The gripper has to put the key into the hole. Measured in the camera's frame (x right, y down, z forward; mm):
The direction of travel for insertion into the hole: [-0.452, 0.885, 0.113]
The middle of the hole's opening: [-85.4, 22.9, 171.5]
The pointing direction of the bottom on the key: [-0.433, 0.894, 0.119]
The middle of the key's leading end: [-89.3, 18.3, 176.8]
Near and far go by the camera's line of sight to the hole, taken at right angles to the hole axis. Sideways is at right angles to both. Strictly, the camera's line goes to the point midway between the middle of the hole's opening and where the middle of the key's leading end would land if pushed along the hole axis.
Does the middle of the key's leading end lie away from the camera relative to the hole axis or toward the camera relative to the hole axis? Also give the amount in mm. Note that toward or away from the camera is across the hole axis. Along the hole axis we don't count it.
Away, 7.2 mm
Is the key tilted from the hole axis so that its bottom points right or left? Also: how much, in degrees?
Right, 1°
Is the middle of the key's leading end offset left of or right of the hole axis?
Left
